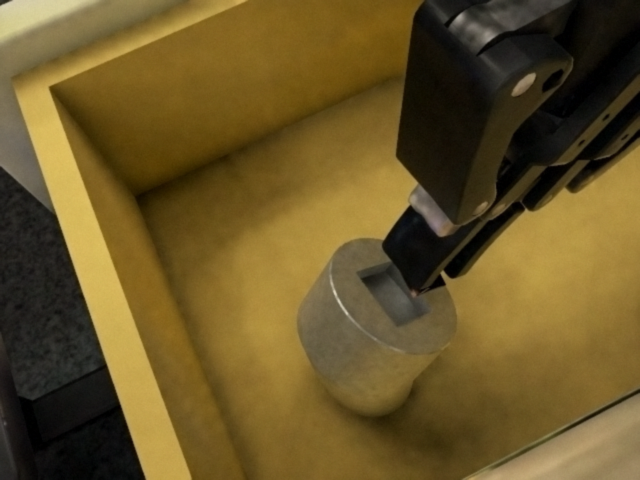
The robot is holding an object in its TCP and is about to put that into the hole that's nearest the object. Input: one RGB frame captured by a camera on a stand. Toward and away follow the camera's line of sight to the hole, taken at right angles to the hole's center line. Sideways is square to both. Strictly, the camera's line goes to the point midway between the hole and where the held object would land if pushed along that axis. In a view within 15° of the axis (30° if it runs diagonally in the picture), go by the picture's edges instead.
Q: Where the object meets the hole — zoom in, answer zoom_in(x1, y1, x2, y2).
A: zoom_in(330, 210, 480, 360)
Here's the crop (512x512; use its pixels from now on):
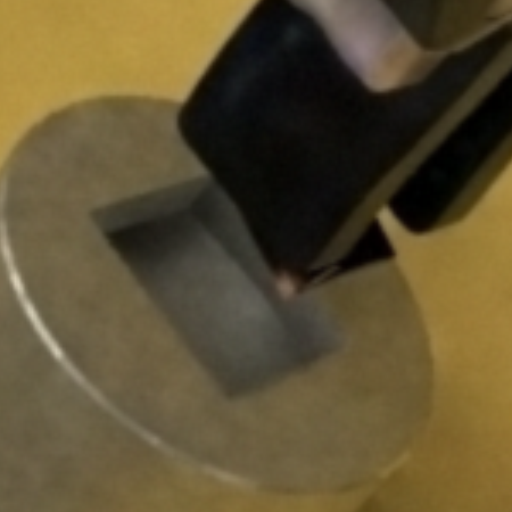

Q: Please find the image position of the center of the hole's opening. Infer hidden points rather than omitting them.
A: (224, 279)

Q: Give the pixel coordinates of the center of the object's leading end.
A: (292, 197)

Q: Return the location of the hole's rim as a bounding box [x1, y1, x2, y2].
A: [85, 169, 359, 400]

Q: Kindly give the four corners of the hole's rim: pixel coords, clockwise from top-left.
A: (85, 211), (220, 169), (359, 345), (226, 400)

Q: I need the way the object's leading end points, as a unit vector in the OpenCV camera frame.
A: [-0.49, 0.50, 0.72]

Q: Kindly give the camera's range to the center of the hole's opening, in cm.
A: 24.0 cm

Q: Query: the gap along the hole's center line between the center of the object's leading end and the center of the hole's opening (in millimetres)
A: 14

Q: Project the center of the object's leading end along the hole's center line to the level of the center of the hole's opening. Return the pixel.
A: (227, 276)

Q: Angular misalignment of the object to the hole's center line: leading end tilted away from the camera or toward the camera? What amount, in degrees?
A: 5° away

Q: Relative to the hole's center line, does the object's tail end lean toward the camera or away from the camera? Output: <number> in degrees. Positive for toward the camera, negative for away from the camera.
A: 5

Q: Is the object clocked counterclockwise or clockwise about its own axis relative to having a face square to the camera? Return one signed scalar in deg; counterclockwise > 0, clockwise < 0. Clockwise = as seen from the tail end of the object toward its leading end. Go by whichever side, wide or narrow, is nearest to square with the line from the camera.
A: -14

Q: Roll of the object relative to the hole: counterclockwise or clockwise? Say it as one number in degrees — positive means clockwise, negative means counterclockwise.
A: 2
